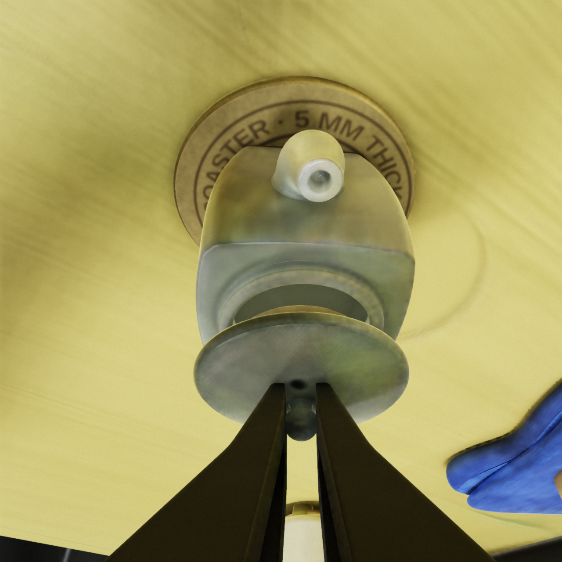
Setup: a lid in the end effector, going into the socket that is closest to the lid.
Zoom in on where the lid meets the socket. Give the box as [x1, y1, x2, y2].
[140, 190, 440, 490]
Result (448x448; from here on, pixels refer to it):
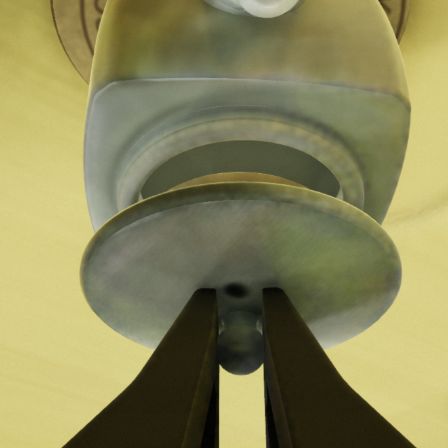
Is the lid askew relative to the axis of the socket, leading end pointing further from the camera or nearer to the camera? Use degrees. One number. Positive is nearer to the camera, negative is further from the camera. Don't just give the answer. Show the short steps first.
Leading end at (238, 233)
20 mm back along its center line: (240, 333)
If it were straight, that would be at (241, 331)
The difference has a component of 2.1 px further from the camera
At about 3.05 px/mm, that's 2.1 / 3.05 = 0.7 mm
Its rear end leans asin(0.7 / 20) = 2° that way, so its leading end points nearer to the camera
Answer: 2
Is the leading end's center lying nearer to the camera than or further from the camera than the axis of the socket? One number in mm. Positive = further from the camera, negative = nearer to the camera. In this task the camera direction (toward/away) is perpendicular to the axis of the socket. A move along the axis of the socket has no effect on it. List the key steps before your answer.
Leading end at (238, 233), socket at (241, 215)
Gap along the axis ≈ 6.7 mm
Pushed straight in, it lands at (237, 205)
Its miss has a component of 10.4 px nearer to the camera
Scale that way ≈ 3.25 px/mm
Offset = 10.4 / 3.25 = 3.2 mm
Answer: -3.2
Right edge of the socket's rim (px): (347, 212)
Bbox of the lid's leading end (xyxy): [139, 169, 337, 284]
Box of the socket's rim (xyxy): [136, 143, 346, 273]
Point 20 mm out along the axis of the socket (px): (243, 305)
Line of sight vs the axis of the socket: 52 degrees
